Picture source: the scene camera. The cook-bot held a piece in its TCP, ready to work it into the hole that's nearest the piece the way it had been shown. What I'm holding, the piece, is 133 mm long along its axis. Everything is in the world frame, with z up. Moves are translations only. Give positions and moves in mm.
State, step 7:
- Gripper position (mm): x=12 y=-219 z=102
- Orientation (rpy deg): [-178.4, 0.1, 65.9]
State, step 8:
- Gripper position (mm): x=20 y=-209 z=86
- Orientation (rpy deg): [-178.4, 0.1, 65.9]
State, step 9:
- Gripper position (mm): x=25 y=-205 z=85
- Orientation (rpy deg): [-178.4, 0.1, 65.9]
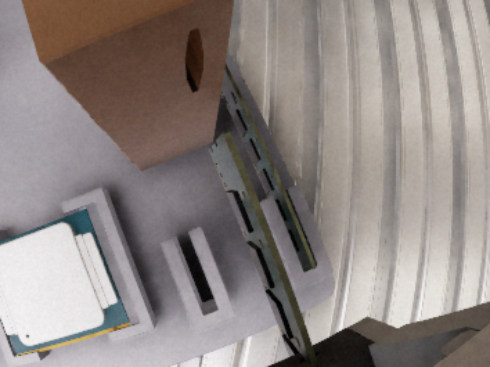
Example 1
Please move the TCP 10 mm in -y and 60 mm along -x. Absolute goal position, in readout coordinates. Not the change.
x=-35 y=-215 z=85
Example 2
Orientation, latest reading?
[-178.4, 0.1, 65.9]
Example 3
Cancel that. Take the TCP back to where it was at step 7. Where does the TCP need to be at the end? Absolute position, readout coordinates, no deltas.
x=12 y=-219 z=102
